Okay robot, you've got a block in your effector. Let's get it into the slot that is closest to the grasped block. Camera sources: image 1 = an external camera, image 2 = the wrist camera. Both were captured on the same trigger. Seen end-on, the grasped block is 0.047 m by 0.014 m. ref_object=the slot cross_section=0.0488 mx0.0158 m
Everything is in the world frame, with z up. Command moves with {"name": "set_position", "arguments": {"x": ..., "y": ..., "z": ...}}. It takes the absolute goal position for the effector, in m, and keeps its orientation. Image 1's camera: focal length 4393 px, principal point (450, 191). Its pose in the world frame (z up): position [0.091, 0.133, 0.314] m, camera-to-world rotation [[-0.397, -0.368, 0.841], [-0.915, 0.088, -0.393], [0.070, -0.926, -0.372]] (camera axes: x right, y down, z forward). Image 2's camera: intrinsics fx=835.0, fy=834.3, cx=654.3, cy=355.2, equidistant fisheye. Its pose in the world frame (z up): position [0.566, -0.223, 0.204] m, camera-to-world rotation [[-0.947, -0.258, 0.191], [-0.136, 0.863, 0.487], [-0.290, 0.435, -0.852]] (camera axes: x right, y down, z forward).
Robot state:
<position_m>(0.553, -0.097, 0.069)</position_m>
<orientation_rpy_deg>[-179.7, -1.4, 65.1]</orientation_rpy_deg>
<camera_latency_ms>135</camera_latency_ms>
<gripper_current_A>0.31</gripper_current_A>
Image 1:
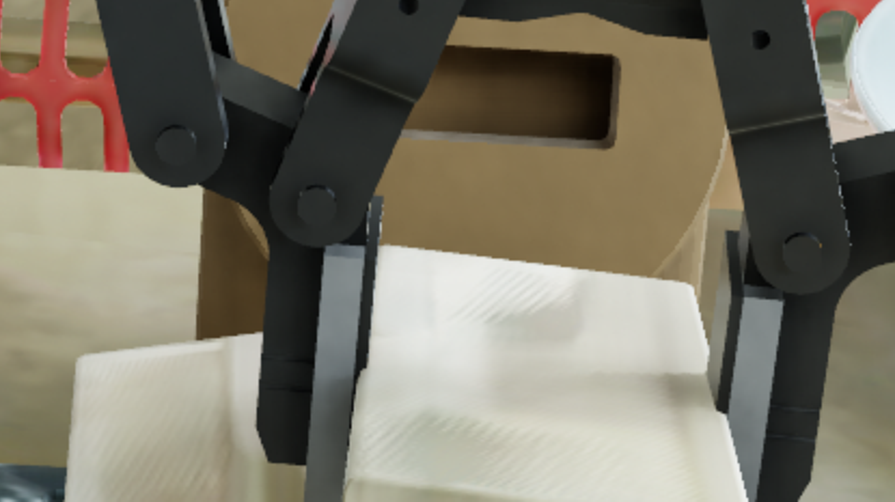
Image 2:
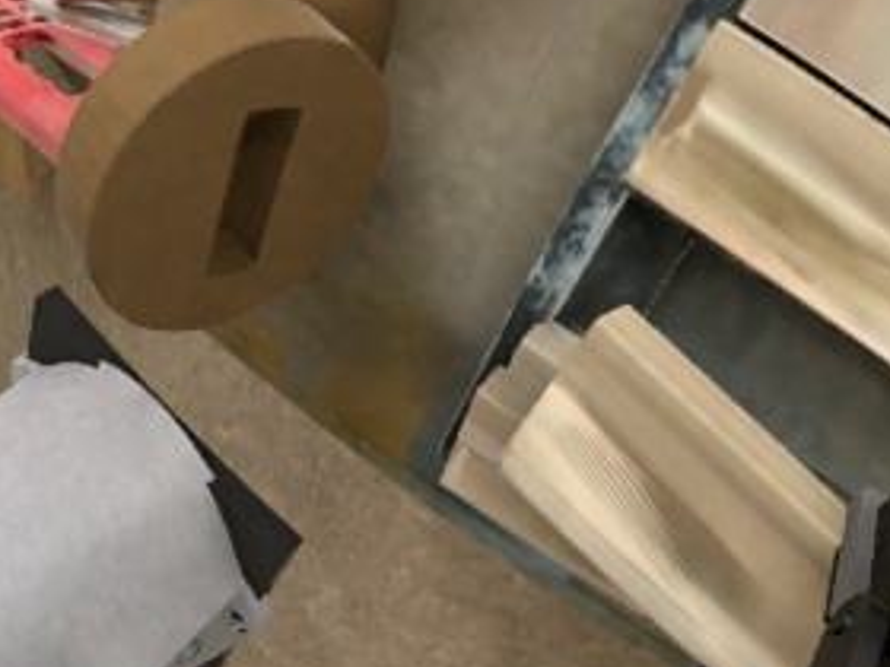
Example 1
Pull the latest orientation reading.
[-179.7, -1.4, 65.1]
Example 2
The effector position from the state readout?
(0.553, -0.097, 0.069)
